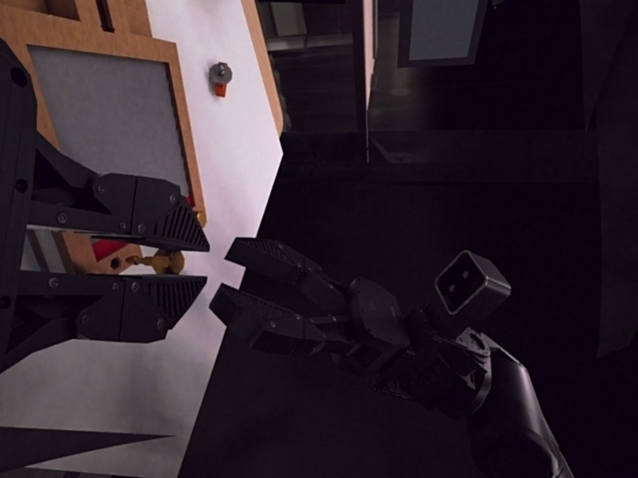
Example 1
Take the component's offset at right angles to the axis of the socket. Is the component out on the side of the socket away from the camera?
No
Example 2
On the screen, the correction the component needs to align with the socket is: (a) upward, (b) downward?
(b) downward
